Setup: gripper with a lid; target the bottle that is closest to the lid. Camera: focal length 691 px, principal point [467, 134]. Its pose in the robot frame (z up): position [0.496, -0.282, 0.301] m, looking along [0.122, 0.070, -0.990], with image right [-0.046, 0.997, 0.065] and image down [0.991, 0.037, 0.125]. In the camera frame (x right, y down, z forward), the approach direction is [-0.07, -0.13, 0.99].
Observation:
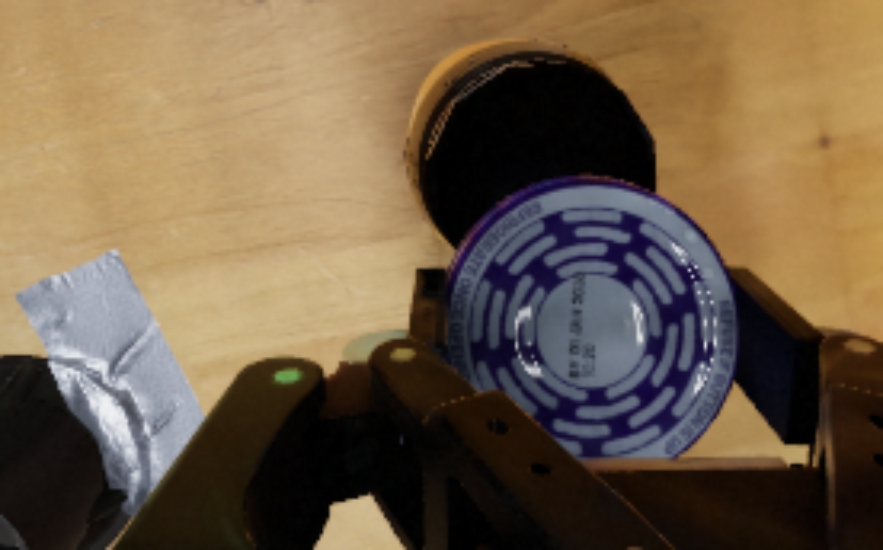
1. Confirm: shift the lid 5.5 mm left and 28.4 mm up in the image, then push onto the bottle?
Not yet. Tilt the lid's back end 2° right and 10° down in the image, pivoting on its leading end. Then make that move, and guide it straight on.
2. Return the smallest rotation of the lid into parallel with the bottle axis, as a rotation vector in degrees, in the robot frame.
[-3, 10, 0]
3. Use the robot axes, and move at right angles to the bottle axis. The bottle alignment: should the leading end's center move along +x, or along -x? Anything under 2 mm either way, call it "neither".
-x
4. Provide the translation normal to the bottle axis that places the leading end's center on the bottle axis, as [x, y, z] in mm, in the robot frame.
[-28.1, -6.8, 0.0]
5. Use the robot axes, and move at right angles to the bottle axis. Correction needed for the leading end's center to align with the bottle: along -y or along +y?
-y
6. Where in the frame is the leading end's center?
[584, 322]
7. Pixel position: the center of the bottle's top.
[544, 180]
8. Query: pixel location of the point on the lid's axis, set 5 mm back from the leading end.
[588, 327]
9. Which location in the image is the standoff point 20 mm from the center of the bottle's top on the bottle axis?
[560, 197]
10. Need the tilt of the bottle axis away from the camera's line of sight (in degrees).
15°
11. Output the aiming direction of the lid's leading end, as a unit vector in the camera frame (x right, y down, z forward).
[-0.03, 0.05, 1.00]
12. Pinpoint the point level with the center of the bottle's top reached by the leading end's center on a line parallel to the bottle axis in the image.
[563, 287]
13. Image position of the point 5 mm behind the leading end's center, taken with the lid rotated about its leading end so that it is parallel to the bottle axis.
[589, 331]
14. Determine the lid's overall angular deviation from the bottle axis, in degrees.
10°
